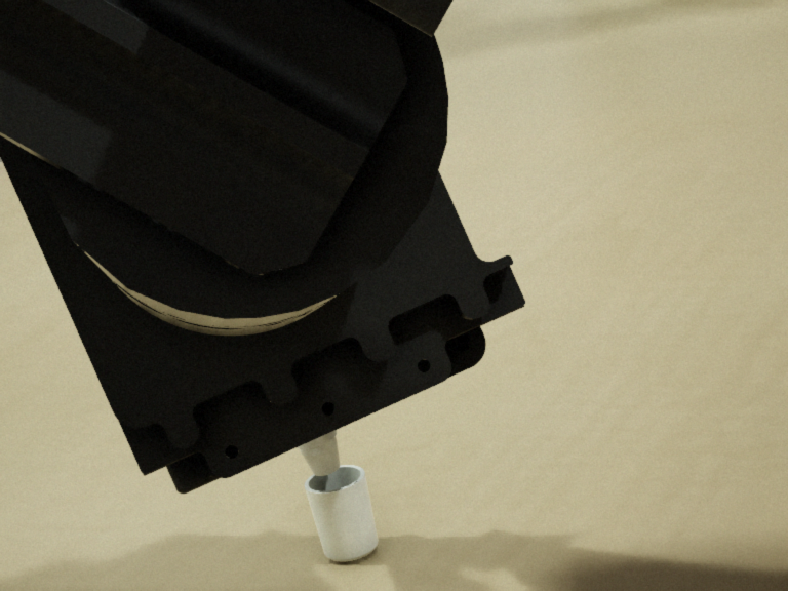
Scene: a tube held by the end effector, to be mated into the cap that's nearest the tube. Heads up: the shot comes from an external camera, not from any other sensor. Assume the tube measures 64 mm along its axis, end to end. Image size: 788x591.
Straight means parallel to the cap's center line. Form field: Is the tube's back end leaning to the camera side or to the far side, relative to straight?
The back end leans 3° to the camera side.
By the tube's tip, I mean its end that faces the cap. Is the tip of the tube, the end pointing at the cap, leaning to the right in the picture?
Yes
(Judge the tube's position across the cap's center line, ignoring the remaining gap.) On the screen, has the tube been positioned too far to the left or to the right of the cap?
It has been positioned too far to the left.
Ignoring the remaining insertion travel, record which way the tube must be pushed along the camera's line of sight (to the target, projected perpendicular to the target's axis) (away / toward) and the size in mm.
Away, 1.0 mm
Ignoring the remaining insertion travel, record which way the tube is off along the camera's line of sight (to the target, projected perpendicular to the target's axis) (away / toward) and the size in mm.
Toward, 1.0 mm
